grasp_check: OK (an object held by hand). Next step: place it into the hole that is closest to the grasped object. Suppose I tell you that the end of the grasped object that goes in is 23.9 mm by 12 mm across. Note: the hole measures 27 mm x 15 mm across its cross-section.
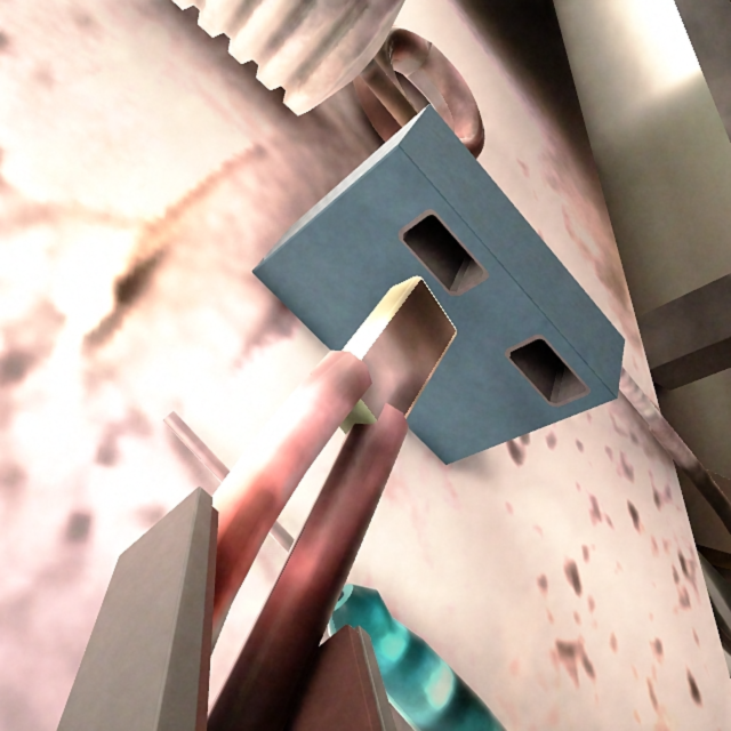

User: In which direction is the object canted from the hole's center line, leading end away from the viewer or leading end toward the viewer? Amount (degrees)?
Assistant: 2° toward
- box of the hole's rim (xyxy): [399, 212, 486, 294]
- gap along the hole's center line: 27.8 mm

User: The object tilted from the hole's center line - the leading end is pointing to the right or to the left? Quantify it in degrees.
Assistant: 1° right
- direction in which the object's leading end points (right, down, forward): [0.37, -0.64, 0.68]
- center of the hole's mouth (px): (442, 254)
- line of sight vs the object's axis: 41°

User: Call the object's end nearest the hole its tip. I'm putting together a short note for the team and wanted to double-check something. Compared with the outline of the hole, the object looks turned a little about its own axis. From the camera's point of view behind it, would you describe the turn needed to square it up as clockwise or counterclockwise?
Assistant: Counterclockwise

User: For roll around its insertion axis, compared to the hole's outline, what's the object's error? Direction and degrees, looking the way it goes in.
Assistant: Clockwise 7°
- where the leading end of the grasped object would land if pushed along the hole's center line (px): (448, 257)
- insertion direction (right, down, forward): [0.34, -0.63, 0.70]

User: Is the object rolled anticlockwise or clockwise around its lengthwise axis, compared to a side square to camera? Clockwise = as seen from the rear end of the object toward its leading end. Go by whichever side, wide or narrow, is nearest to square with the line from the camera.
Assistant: clockwise
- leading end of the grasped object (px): (424, 305)
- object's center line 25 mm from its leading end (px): (395, 357)

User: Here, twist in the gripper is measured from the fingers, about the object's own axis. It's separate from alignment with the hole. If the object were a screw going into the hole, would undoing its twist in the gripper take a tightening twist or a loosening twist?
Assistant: It would take a loosening twist of 2 degrees.
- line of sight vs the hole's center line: 34°
